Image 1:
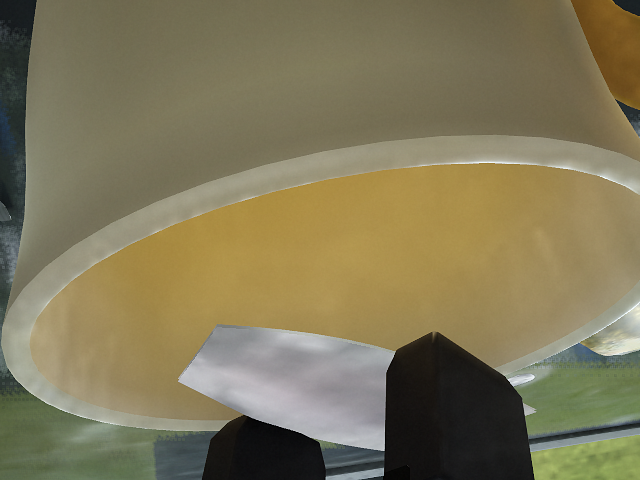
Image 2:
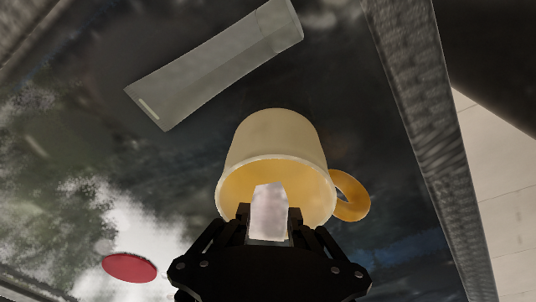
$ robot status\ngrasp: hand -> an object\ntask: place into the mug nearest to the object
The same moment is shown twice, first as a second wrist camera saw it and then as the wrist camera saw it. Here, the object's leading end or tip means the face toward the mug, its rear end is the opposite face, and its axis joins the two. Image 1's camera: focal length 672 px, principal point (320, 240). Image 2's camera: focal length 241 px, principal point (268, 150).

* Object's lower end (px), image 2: (270, 206)
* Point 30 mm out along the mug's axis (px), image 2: (275, 238)
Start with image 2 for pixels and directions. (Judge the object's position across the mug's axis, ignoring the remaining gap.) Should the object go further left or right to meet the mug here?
right
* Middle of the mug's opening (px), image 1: (353, 341)
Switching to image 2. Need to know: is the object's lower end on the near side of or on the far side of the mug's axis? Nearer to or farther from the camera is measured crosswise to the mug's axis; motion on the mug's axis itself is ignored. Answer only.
Near side
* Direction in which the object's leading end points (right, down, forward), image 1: [-0.08, -0.84, 0.54]
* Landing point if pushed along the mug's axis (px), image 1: (329, 350)
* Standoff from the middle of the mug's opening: 4.0 mm
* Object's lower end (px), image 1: (334, 376)
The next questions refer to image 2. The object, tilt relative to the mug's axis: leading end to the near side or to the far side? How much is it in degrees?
Far side, 6 deg
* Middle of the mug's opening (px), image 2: (275, 204)
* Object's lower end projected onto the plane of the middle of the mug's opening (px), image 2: (270, 202)
